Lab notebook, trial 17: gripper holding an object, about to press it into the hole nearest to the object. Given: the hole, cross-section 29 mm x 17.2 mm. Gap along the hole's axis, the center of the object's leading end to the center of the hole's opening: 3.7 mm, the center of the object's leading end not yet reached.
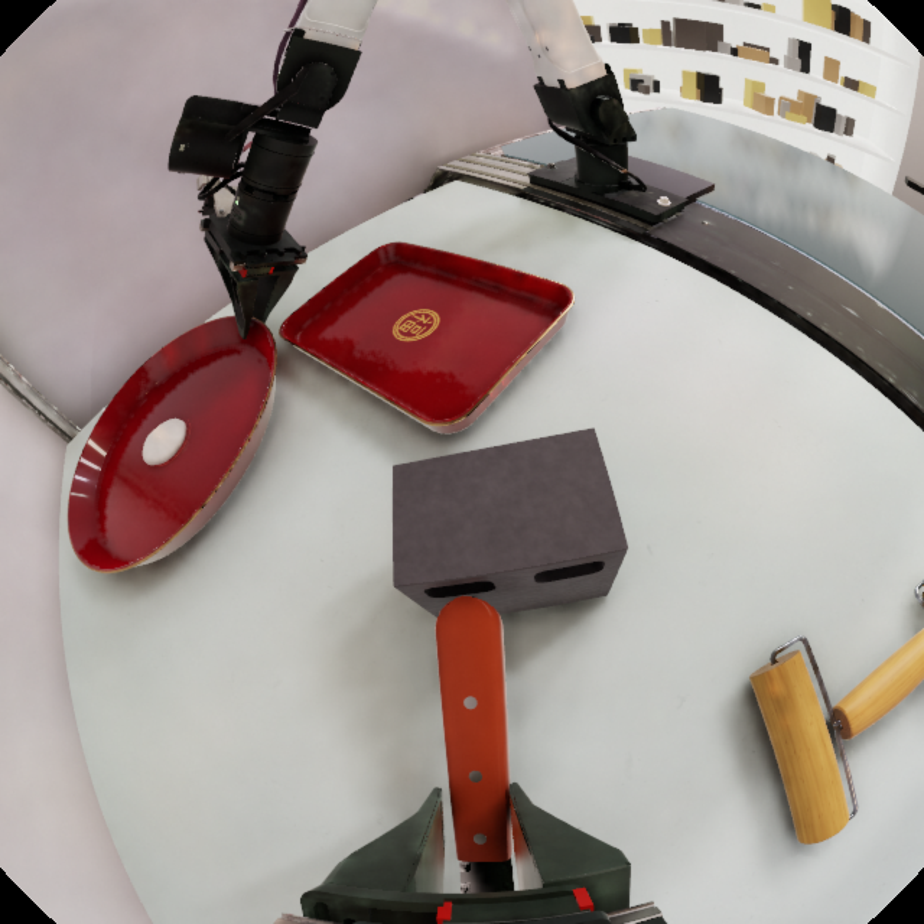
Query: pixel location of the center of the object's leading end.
x=467, y=598
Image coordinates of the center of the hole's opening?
x=460, y=590
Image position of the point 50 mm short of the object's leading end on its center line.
x=475, y=718
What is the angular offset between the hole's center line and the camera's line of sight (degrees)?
74 degrees
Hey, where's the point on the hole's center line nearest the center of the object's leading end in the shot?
x=460, y=598
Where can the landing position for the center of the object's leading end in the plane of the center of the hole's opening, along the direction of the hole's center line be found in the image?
x=466, y=589
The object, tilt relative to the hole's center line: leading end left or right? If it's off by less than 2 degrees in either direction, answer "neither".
neither
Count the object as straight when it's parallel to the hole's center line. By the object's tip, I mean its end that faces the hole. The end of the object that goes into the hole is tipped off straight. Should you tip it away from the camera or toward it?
away
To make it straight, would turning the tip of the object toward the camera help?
No
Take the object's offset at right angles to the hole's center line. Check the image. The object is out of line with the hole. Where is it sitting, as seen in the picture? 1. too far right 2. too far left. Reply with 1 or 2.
1
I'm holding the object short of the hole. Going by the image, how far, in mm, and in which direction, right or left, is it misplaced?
3 mm, right
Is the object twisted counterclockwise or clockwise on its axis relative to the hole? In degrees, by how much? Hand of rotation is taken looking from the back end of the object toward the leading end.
0 degrees
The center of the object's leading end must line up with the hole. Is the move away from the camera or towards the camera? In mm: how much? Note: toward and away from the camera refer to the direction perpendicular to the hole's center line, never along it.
Can't tell exactly from this view: somewhere between 3 mm towards and 7 mm away. A closer look or another angle would help.
